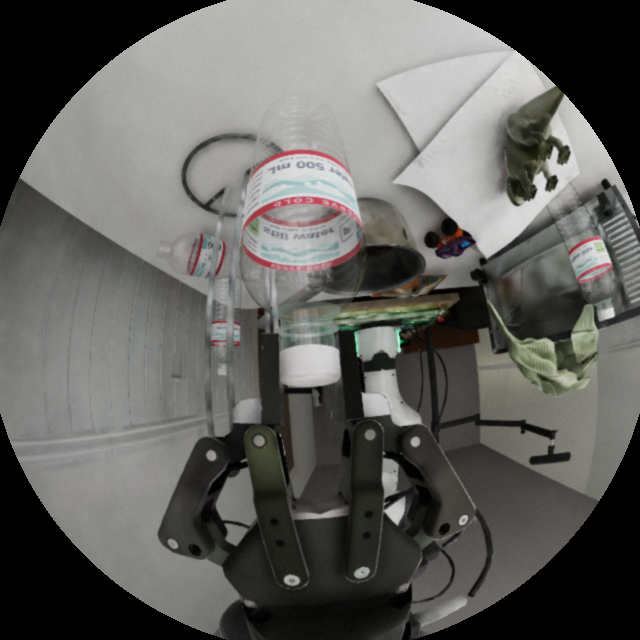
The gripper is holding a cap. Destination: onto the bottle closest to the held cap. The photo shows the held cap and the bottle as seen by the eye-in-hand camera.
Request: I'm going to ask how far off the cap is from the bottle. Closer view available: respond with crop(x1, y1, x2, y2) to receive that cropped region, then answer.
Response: crop(240, 310, 370, 440)
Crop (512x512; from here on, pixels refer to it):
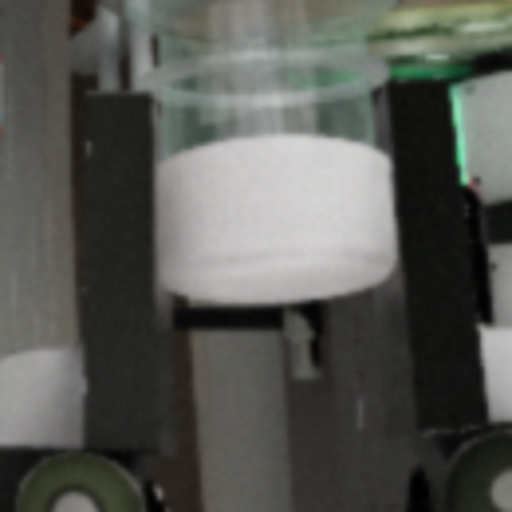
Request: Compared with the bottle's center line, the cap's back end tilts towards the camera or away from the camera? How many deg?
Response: 14° towards
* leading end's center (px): (272, 182)
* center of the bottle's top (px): (265, 88)
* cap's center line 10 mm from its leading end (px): (277, 269)
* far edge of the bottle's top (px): (266, 109)
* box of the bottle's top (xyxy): [139, 60, 388, 110]
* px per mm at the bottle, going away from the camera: 1.7
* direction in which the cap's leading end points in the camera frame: [-0.07, -0.88, 0.47]
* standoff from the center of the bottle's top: 10.6 mm
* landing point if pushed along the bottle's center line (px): (267, 88)
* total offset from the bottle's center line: 0.2 mm
